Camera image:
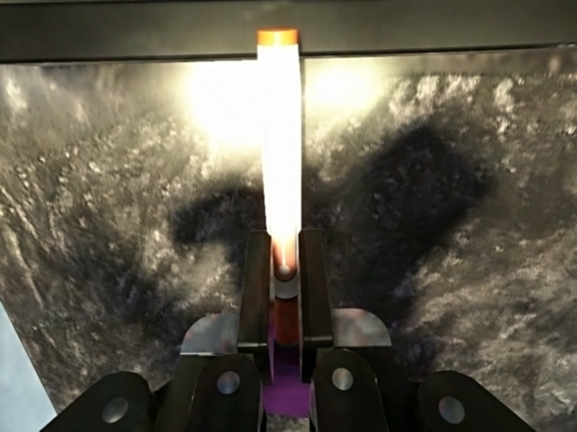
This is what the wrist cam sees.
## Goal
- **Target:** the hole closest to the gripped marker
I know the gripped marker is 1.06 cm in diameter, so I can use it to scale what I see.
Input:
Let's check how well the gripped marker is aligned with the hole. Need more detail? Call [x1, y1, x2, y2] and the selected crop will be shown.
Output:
[250, 260, 370, 380]
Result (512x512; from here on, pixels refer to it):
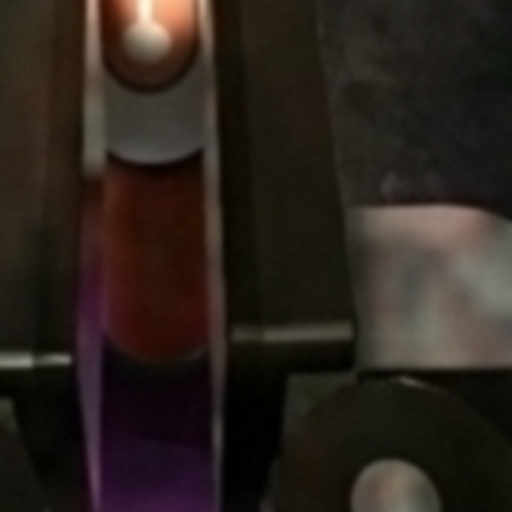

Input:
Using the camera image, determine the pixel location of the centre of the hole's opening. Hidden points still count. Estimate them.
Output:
(152, 309)

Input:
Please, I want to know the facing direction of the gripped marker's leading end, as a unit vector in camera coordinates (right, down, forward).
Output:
[0.02, 0.84, 0.54]

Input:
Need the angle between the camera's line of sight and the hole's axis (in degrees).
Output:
35 degrees

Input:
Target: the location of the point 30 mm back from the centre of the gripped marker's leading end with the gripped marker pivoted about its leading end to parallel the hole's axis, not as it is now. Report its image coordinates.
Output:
(226, 74)

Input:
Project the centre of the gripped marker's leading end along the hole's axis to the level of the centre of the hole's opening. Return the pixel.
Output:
(156, 327)

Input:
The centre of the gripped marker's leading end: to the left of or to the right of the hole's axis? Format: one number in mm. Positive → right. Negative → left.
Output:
0.8

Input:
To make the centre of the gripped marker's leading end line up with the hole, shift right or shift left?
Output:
Left

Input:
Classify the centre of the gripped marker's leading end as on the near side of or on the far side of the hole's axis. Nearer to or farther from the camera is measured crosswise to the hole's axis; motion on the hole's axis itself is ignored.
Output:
Near side

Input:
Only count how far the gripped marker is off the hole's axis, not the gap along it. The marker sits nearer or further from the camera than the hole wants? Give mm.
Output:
Nearer, 1.6 mm.

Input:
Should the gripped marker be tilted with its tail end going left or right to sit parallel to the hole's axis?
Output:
Right

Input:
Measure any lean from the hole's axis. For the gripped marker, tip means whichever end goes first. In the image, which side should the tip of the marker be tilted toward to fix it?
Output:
Left
